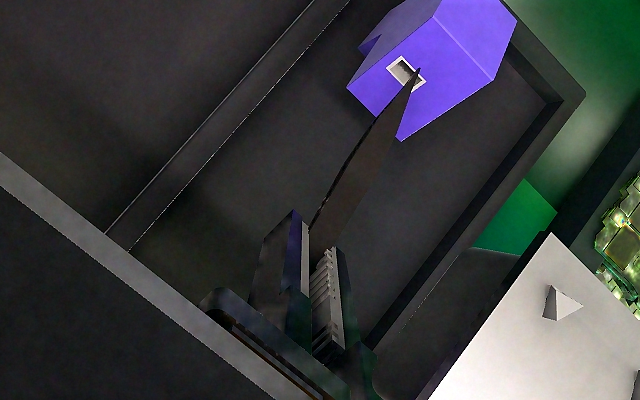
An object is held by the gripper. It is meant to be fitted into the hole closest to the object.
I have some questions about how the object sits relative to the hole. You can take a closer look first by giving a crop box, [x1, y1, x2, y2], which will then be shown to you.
[370, 0, 490, 120]
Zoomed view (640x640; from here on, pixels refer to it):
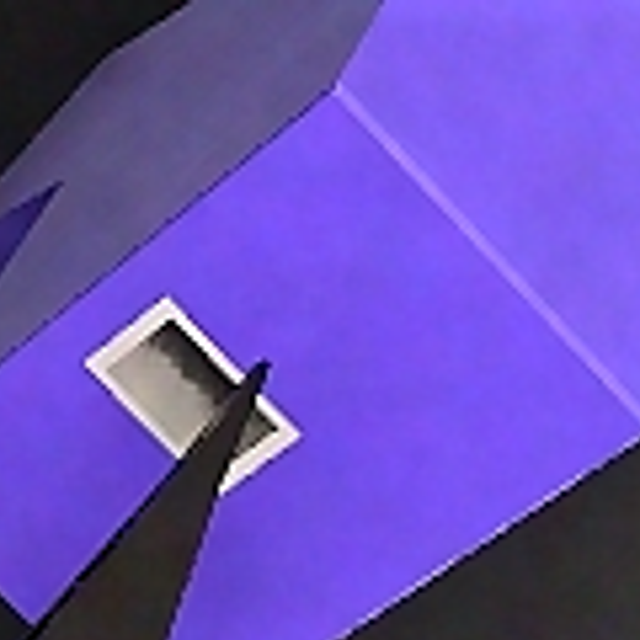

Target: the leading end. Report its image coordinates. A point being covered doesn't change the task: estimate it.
[260, 367]

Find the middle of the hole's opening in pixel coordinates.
[191, 399]

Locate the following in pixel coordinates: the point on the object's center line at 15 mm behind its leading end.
[180, 499]

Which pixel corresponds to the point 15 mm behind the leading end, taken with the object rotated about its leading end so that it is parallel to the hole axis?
[193, 487]

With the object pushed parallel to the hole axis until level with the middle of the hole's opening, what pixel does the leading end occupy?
[272, 346]

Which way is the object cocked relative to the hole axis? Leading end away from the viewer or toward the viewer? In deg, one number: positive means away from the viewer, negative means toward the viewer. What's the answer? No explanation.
-5.2

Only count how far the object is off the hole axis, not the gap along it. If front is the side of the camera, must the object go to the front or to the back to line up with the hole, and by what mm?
To the back, 6.9 mm.

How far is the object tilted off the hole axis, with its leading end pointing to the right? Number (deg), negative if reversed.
+1.4

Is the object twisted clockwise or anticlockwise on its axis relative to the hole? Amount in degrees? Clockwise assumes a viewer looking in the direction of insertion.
0.9° clockwise

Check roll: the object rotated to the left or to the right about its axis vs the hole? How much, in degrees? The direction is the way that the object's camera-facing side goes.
0.9° right

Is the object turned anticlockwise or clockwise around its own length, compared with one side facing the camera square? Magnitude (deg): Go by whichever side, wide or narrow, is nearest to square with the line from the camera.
19.6° clockwise

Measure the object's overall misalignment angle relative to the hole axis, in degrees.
5.3
